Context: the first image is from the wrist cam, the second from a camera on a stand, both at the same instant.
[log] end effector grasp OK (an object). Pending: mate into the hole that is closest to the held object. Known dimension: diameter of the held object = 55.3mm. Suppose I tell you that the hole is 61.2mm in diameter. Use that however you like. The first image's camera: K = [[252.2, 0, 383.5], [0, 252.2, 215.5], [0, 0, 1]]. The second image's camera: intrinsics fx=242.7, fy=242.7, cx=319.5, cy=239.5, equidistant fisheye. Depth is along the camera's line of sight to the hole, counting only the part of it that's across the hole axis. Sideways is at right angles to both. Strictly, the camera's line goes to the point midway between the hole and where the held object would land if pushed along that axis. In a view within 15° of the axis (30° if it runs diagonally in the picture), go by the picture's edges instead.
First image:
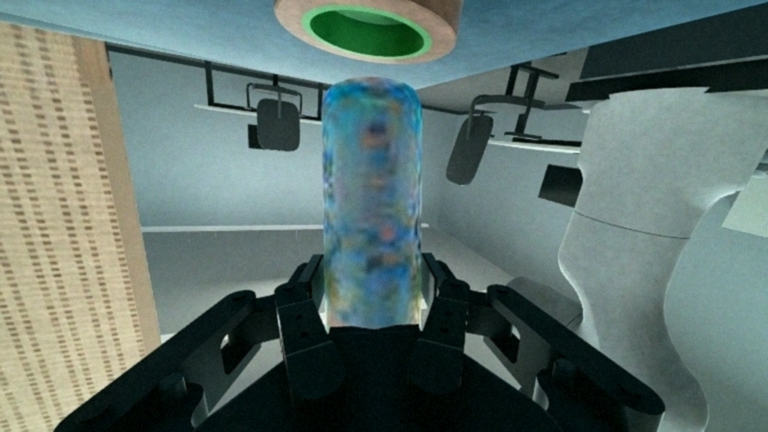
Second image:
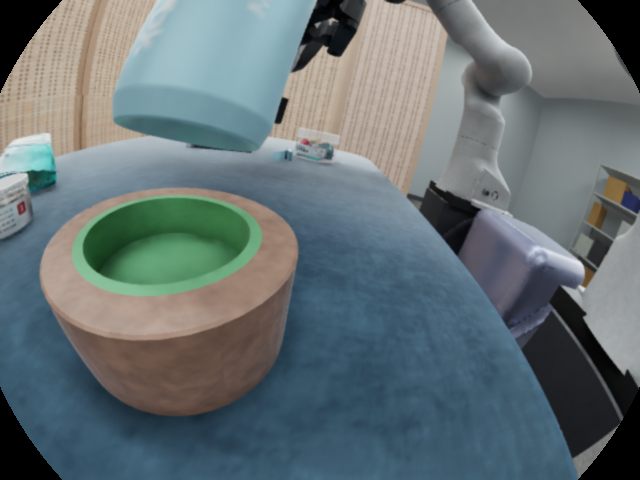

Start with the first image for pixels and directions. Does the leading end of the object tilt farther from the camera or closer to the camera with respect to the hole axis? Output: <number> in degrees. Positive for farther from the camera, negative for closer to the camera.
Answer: 15
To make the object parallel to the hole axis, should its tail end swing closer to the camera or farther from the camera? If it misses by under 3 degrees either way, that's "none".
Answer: farther
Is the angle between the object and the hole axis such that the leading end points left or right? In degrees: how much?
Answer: 6 degrees left
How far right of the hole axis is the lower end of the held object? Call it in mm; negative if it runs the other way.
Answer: 5.2
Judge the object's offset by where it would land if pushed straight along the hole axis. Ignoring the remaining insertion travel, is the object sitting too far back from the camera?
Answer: No.
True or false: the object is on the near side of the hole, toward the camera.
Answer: True
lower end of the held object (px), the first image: [372, 98]
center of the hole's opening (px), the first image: [368, 38]
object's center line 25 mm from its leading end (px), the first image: [372, 143]
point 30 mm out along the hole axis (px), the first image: [362, 97]
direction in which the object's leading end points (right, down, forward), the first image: [0.00, -1.00, -0.05]
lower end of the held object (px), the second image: [185, 135]
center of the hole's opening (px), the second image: [165, 227]
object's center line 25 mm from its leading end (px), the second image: [208, 67]
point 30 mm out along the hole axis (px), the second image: [164, 138]
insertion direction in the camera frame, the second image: [-0.21, 0.87, 0.44]
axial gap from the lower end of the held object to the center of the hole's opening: 30.6 mm
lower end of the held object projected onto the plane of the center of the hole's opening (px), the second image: [183, 221]
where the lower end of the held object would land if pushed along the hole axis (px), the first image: [378, 35]
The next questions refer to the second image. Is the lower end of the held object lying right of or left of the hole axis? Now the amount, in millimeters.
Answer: 6.9 mm right
